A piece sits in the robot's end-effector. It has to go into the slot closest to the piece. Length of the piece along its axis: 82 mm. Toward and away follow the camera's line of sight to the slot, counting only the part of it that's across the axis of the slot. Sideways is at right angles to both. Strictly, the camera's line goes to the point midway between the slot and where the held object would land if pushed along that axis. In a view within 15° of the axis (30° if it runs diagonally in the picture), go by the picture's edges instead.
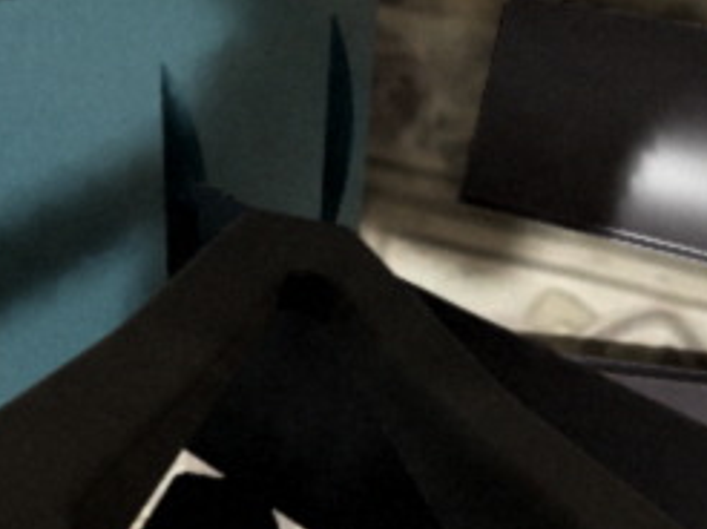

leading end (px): [185, 307]
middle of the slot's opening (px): [187, 217]
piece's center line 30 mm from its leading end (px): [353, 403]
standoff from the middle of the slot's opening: 6 mm
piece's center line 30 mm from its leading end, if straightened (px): [344, 391]
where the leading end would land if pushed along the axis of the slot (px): [160, 294]
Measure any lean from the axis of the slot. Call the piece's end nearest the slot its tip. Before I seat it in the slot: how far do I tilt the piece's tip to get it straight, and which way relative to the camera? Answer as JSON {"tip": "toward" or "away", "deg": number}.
{"tip": "away", "deg": 11.6}
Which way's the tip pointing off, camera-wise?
Toward the camera.
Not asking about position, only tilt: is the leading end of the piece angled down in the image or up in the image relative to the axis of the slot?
up
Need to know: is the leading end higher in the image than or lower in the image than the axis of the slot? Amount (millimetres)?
lower, 13 mm
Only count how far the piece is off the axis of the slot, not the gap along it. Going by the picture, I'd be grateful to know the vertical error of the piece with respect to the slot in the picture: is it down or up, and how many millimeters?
Down, 13 mm
